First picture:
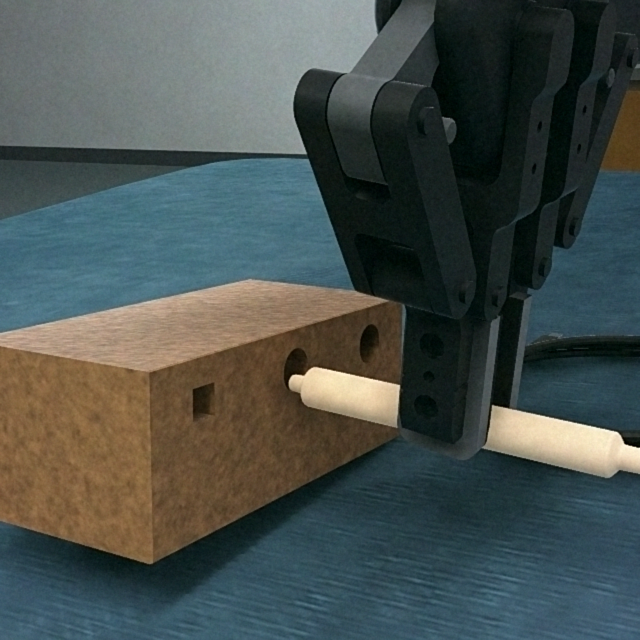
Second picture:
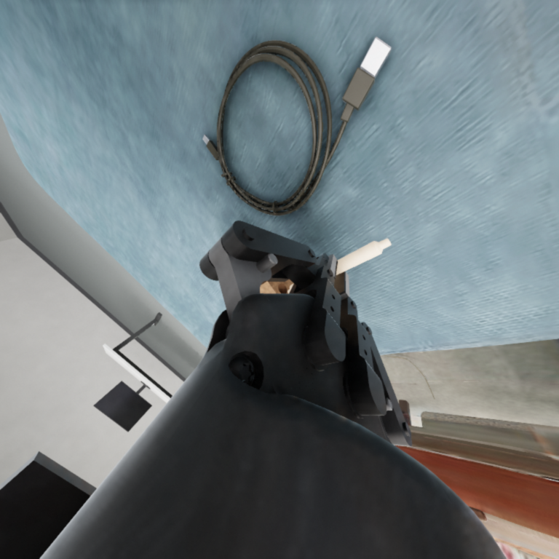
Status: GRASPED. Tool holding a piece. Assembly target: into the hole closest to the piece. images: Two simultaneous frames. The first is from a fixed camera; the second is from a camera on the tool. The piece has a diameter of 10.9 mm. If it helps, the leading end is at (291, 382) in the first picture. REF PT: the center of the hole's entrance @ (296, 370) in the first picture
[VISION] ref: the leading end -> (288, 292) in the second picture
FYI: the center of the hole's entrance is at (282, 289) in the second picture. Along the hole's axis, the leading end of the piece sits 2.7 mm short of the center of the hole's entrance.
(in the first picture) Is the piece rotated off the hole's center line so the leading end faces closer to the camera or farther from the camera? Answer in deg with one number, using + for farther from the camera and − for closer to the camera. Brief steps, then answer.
Leading end at (291, 382)
50 mm back along its center line: (454, 419)
If it were straight, that would be at (456, 409)
The difference has a component of 0.1 px farther from the camera
At about 1.59 px/mm, that's 0.1 / 1.59 = 0.1 mm
Its rear end leans asin(0.1 / 50) = 0° that way
So: 0
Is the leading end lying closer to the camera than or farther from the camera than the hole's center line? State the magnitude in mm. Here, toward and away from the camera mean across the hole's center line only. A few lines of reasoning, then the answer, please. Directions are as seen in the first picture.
The first picture: leading end at (291, 382), hole at (296, 370)
The second picture: leading end at (288, 292), hole at (282, 289)
Let g be the gap along the axis, d the offset away from the first picture's camera, and s the offset downward in the first picture
s ≈ 3.5 mm
In the first picture it looks -0.6 mm out along the axis: 0.85 g + 0.53 d = -0.6
In the second picture it looks 5.9 mm across the axis (down is positive): -0.99 d + 0.11 s = 5.9
Solving: g = 2.8 mm, d = -5.6 mm
So: closer, 5.6 mm
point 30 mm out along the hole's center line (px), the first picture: (389, 384)
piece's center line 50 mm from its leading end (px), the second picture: (329, 271)
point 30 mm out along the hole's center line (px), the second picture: (303, 277)
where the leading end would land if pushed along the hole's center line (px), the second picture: (286, 293)
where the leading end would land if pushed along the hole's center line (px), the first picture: (283, 380)
